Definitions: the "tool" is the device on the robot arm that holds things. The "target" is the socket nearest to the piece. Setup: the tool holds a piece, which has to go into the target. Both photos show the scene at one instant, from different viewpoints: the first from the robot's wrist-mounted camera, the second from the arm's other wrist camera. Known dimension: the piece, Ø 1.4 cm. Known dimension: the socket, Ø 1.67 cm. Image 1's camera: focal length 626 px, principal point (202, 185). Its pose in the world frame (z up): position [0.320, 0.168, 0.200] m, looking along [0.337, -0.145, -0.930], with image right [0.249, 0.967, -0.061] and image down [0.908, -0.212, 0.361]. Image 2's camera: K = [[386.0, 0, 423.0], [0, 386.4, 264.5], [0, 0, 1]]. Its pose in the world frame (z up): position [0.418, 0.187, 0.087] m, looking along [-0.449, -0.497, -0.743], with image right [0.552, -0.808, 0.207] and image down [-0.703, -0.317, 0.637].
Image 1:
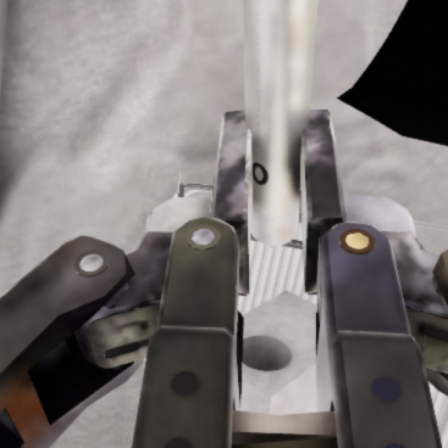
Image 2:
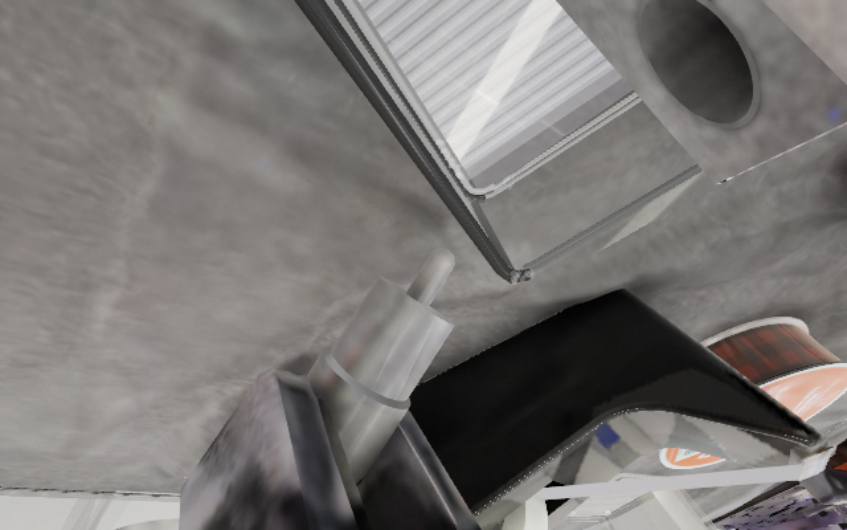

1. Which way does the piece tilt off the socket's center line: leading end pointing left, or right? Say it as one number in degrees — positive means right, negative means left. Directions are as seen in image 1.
3

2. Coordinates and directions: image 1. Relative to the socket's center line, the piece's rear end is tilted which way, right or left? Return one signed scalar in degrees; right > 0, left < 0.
-3

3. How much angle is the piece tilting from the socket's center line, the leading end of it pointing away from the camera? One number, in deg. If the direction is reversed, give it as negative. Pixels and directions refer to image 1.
27

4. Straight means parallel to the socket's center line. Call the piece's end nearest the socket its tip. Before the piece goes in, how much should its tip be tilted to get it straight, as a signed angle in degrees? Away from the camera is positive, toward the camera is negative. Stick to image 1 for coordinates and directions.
-27°

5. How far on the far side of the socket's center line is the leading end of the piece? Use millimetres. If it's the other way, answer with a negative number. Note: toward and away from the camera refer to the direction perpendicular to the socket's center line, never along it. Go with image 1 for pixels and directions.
-0.6
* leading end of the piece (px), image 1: (273, 246)
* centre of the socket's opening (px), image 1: (263, 352)
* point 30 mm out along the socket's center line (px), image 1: (273, 262)
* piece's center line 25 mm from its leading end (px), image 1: (275, 184)
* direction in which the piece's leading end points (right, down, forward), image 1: [0.07, 0.68, 0.73]
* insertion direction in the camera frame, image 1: [-0.06, 0.93, 0.36]
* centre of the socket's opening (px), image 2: (690, 62)
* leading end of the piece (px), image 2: (449, 250)
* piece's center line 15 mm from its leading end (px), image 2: (389, 342)
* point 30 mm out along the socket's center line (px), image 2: (476, 222)
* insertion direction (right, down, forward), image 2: [0.77, -0.57, -0.28]
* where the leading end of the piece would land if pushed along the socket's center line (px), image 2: (695, 68)
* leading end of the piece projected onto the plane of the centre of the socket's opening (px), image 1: (261, 353)

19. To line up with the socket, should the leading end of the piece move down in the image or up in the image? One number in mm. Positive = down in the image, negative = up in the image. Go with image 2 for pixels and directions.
-0.8

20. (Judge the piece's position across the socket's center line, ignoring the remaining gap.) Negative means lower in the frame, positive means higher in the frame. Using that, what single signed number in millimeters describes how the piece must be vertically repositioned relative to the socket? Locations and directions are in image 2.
+0.8 mm
